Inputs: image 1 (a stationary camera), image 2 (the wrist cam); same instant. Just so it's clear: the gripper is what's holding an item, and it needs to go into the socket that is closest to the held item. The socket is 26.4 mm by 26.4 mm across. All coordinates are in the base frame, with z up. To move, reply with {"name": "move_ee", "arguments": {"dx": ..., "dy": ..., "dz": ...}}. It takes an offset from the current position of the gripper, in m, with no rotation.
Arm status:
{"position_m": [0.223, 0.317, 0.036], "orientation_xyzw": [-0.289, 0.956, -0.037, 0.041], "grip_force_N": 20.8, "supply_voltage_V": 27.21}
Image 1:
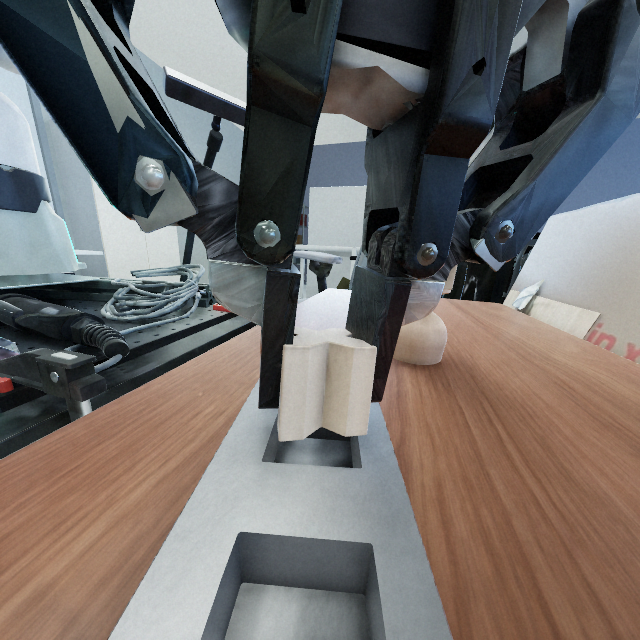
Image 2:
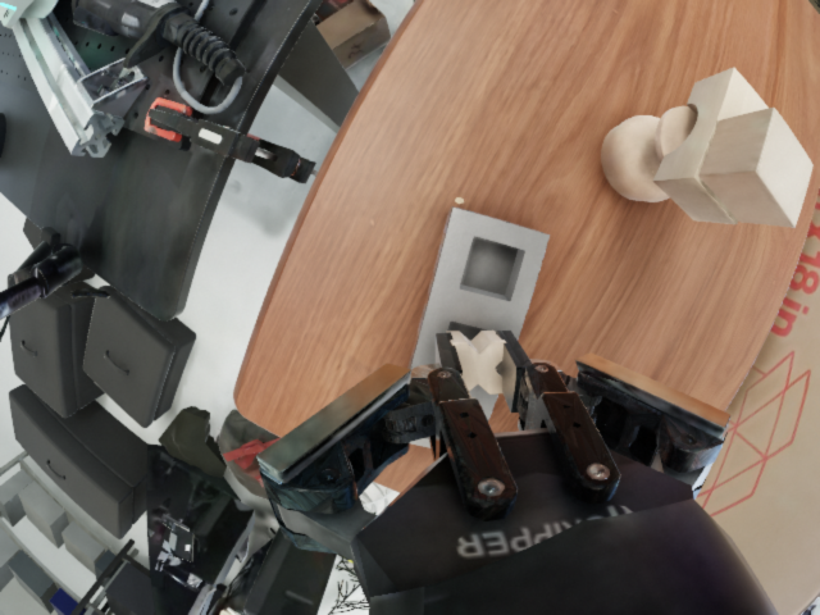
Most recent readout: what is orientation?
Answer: [-0.289, 0.956, -0.037, 0.041]
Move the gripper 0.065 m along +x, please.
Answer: {"name": "move_ee", "arguments": {"dx": 0.065, "dy": 0.000, "dz": 0.000}}
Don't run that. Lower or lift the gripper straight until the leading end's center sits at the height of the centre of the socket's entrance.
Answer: {"name": "move_ee", "arguments": {"dx": 0.000, "dy": 0.000, "dz": -0.005}}
